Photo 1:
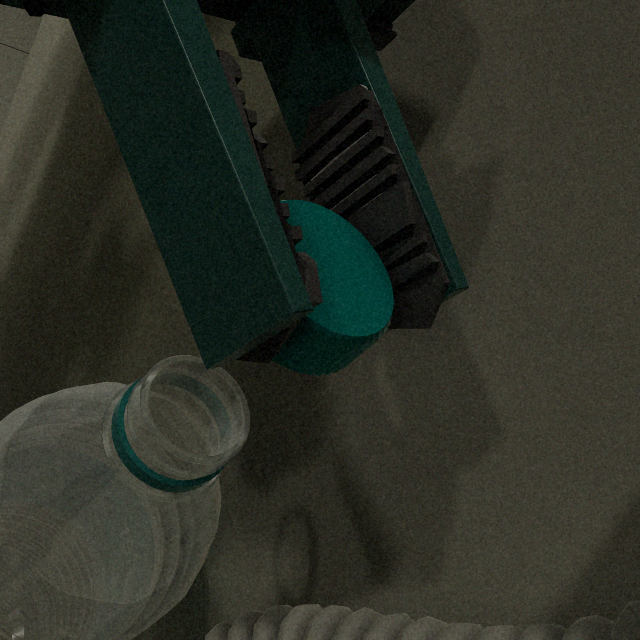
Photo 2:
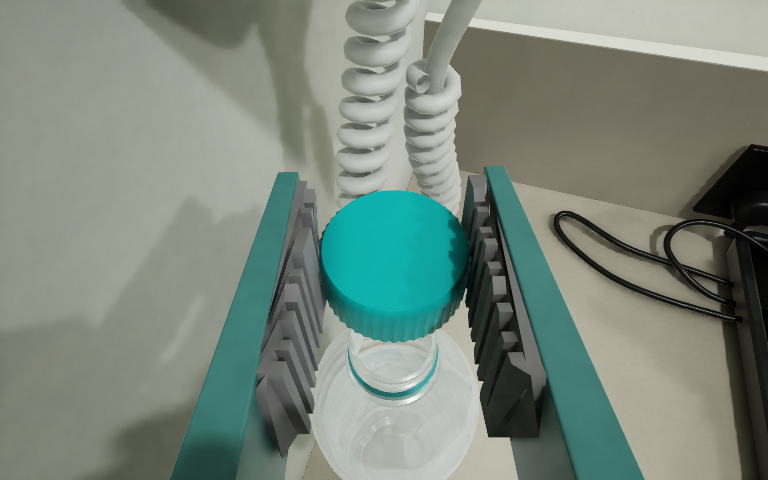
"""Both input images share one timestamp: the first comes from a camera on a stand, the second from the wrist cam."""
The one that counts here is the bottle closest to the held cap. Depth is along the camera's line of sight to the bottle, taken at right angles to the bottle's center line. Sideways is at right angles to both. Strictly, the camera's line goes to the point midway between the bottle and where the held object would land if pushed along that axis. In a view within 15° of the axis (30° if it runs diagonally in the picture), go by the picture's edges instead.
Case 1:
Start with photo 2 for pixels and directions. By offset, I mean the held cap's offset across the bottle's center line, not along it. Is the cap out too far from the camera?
No

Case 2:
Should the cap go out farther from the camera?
Yes

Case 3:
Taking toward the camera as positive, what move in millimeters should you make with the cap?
-1.8 mm
